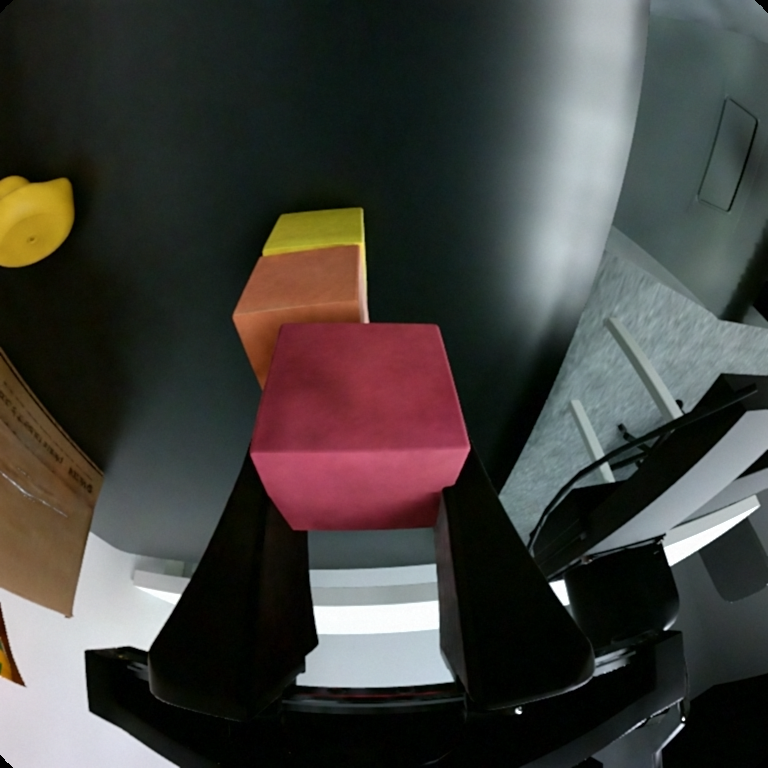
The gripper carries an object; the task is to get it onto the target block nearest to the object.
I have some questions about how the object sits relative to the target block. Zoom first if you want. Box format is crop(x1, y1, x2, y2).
crop(190, 200, 650, 660)
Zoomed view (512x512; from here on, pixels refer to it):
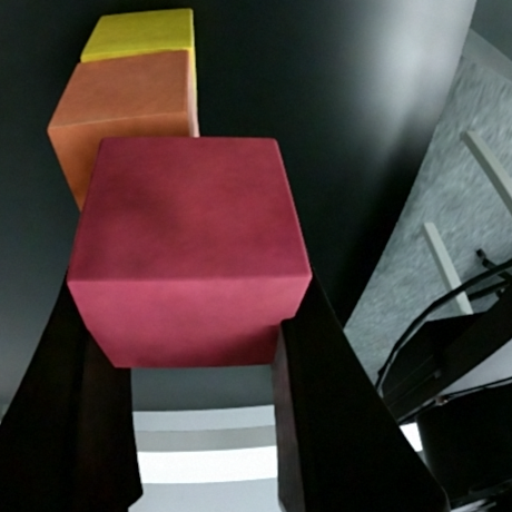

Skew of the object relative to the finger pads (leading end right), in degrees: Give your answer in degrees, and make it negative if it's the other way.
0

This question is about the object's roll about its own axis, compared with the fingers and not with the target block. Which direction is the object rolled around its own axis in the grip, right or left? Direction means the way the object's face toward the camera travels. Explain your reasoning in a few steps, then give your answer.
Across its leading end, its midline runs from (110, 195) to (265, 195)
Square in the fingers, that would run from (111, 201) to (266, 189)
So it's rolled about 7° right
So: right

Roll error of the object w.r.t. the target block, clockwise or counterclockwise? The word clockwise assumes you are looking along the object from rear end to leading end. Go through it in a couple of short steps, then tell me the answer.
Across its leading end, its midline runs from (110, 195) to (265, 195)
Matched to the target block, that would run from (111, 201) to (266, 189)
So it's rolled about 7° clockwise
So: clockwise

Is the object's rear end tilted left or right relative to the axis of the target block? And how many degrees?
0 degrees

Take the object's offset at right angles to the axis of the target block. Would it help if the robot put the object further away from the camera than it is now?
Yes

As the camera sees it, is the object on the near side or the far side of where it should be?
the near side
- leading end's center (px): (187, 195)
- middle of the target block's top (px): (128, 175)
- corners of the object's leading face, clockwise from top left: (99, 135), (276, 136), (256, 242), (118, 241)
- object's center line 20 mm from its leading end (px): (187, 266)
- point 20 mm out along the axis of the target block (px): (120, 236)
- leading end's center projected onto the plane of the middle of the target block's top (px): (187, 163)
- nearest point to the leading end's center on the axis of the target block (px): (124, 207)
